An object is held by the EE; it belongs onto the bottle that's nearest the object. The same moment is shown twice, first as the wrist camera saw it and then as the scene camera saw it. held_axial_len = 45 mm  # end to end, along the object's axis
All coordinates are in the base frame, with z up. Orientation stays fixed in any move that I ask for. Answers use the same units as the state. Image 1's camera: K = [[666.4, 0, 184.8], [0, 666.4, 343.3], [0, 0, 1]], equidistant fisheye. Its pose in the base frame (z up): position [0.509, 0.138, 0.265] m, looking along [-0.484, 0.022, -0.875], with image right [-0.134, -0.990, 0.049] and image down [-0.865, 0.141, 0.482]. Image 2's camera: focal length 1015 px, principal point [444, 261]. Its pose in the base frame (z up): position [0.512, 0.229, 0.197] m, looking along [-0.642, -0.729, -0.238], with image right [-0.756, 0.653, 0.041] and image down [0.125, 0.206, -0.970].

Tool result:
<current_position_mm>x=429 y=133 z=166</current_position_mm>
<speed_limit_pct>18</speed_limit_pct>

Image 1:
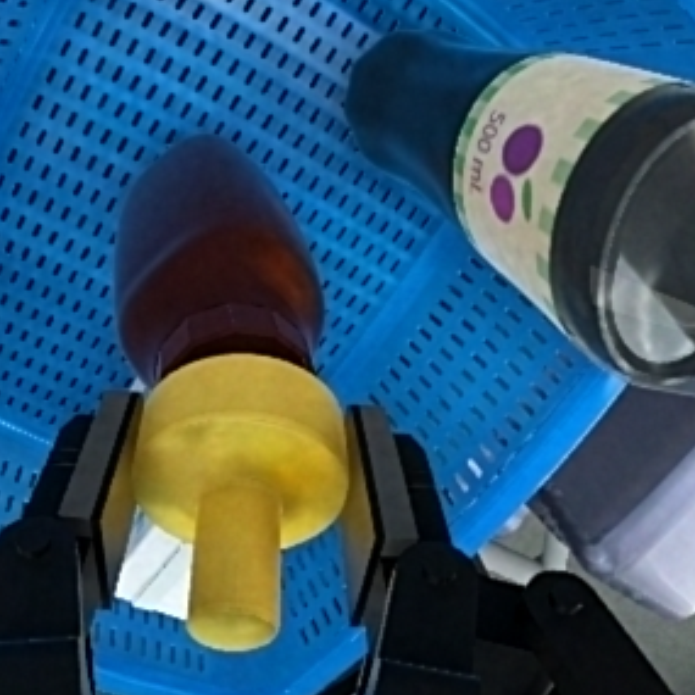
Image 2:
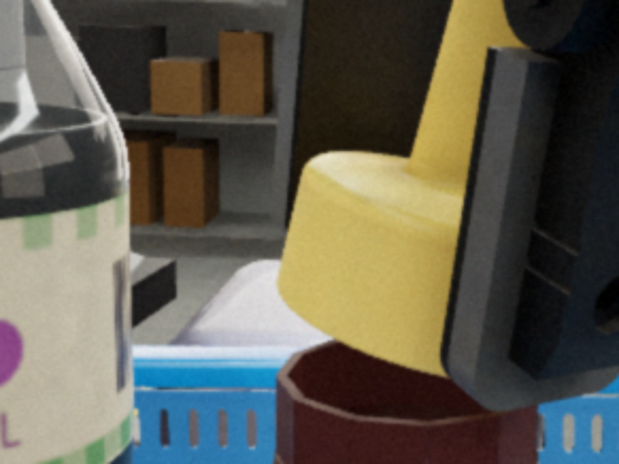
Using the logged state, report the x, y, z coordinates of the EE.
x=429 y=133 z=166
